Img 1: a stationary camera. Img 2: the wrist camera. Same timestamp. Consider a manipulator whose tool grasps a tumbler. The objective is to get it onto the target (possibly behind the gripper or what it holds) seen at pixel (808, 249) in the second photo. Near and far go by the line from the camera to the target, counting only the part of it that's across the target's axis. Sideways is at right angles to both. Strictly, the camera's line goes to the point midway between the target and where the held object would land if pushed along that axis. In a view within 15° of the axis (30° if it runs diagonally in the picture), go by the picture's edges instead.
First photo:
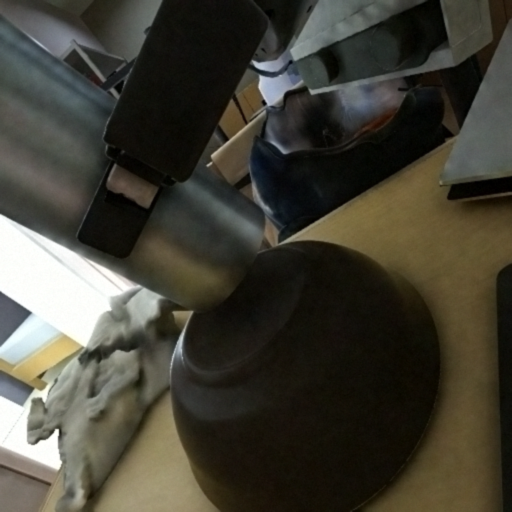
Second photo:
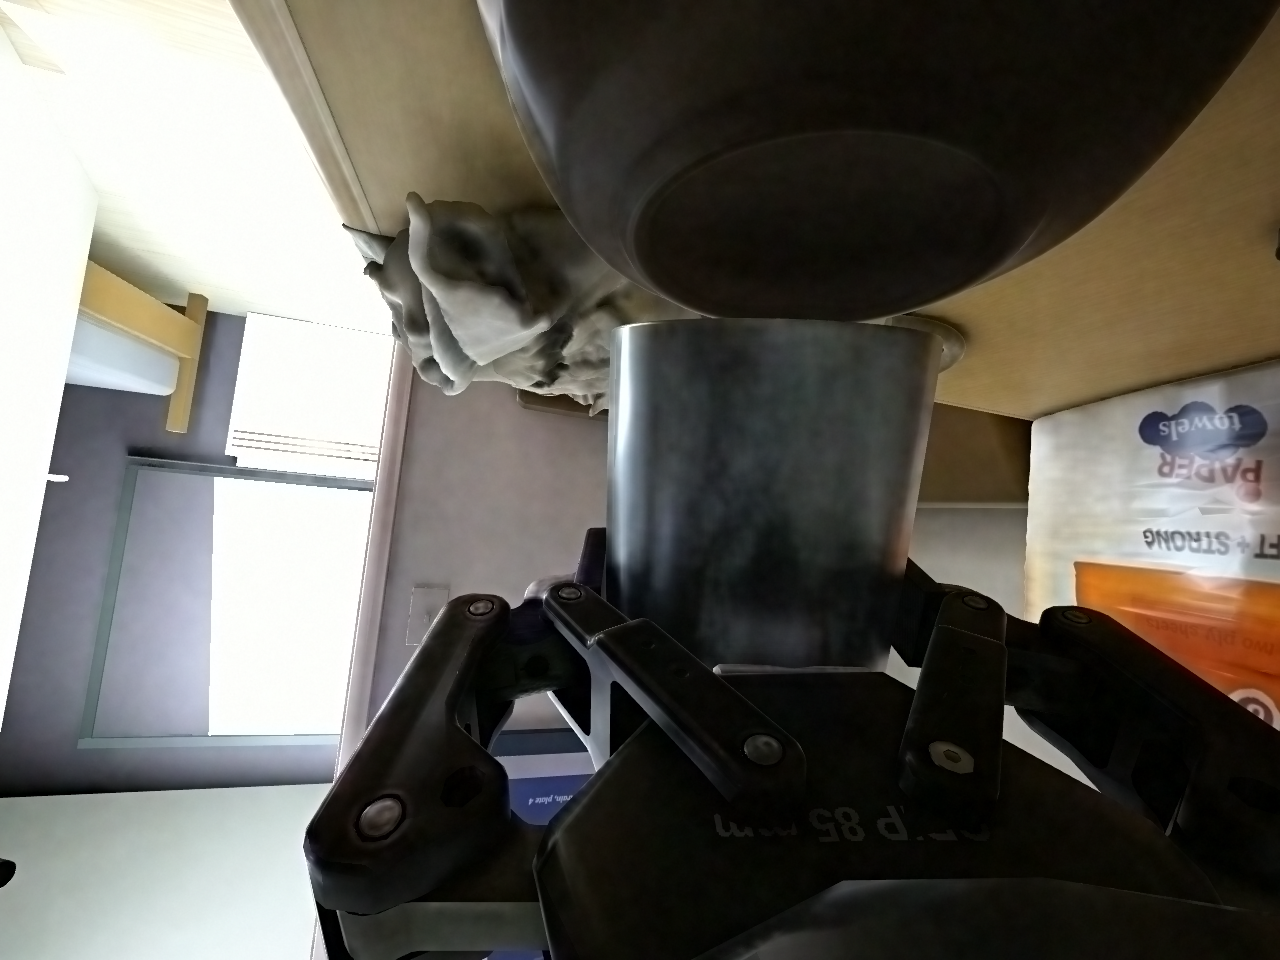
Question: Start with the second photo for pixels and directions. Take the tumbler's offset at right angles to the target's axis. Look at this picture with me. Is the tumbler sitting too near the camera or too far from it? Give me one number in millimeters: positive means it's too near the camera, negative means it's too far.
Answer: +12.6 mm
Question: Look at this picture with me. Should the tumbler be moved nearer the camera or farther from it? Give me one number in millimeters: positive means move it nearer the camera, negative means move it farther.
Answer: -12.6 mm
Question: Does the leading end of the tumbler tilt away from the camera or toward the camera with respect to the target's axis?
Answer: Toward
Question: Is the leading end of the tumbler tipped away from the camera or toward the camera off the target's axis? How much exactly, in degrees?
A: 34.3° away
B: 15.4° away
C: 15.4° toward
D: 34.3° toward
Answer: C
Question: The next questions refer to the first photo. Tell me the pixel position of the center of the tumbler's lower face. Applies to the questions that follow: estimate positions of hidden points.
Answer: x=224, y=256
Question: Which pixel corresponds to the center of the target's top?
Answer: x=243, y=303
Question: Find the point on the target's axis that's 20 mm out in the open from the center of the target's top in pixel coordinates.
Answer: x=225, y=284
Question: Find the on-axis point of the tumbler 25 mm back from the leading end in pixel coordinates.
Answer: x=192, y=236
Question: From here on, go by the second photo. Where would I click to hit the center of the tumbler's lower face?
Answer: x=765, y=338
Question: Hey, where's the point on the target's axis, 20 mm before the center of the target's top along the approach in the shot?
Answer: x=803, y=317
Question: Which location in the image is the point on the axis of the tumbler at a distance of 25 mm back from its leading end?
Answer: x=757, y=434
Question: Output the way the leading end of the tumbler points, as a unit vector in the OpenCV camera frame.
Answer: [0.05, -0.98, -0.19]
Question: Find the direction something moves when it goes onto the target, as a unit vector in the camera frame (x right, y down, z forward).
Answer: [0.10, -0.99, 0.07]
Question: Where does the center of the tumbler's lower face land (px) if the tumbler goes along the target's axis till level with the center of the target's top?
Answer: x=774, y=225
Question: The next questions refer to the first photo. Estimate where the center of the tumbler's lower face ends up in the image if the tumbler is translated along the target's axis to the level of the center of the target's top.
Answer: x=250, y=286
